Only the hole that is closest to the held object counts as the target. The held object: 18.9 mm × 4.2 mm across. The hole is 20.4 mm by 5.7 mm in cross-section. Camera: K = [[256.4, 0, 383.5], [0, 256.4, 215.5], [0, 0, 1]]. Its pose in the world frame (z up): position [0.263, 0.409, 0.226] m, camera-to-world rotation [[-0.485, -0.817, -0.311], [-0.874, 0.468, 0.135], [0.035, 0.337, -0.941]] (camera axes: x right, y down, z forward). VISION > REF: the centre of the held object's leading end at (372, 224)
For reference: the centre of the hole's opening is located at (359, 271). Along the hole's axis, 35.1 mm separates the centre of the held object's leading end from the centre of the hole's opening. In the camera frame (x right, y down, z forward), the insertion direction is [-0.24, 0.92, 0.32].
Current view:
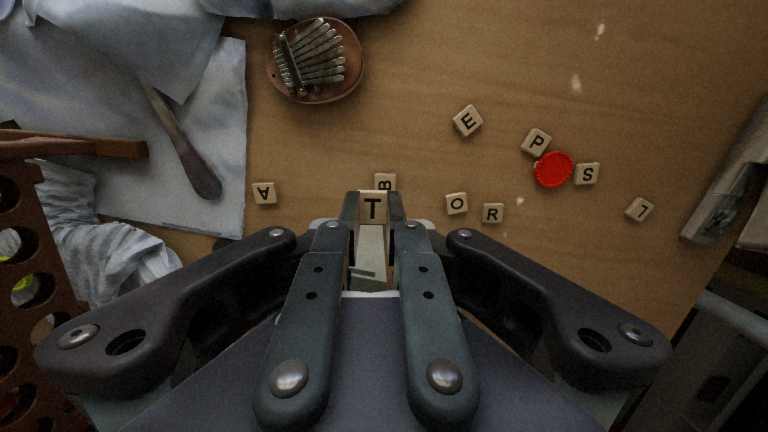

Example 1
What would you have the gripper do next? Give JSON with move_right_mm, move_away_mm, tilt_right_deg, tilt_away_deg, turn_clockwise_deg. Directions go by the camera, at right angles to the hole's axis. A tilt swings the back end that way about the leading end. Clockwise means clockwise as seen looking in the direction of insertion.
{"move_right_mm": -1.0, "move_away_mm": 6.2, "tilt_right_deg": 12, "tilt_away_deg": -3, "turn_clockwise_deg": -1}
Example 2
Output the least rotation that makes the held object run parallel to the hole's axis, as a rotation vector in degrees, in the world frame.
[-3, -3, -12]
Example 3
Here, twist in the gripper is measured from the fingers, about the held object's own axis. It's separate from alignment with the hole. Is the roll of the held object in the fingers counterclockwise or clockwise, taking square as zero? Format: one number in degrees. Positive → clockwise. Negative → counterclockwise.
0
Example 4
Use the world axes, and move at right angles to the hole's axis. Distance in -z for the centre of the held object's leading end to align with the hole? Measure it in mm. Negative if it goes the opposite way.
+6.2
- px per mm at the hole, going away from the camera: 0.9
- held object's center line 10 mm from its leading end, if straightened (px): (376, 207)
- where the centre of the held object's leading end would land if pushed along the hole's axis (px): (359, 277)
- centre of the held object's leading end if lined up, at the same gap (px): (372, 220)
